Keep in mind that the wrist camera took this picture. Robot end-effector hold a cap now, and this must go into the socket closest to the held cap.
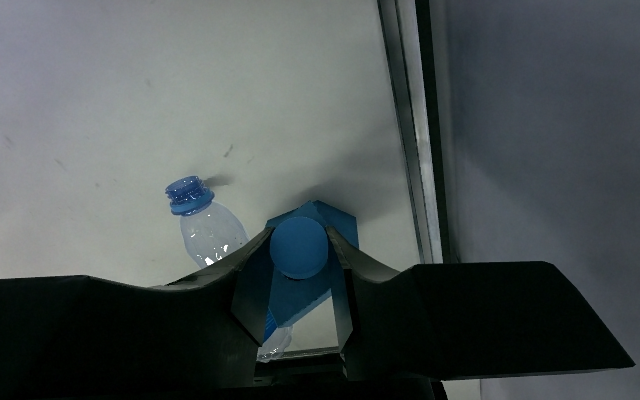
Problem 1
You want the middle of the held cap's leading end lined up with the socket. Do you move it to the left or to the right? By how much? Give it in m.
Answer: left, 0.008 m
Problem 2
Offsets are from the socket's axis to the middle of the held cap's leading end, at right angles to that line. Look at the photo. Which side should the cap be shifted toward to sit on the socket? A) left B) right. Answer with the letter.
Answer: A
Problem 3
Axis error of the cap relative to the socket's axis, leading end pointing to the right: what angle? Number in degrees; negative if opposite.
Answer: -11
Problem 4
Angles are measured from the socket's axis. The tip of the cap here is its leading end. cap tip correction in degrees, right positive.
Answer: 11
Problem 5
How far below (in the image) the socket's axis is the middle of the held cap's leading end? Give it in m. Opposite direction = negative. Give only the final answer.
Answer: 0.004
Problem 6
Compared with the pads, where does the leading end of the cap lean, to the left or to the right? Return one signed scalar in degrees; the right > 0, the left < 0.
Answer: 2
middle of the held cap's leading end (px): (300, 250)
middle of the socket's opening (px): (298, 252)
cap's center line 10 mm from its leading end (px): (298, 244)
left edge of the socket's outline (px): (273, 253)
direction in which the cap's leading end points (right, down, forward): [0.03, 0.49, 0.87]
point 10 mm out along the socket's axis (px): (293, 248)
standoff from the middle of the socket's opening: 0.022 m
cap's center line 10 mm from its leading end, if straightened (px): (295, 245)
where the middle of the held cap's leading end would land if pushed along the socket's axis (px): (310, 258)
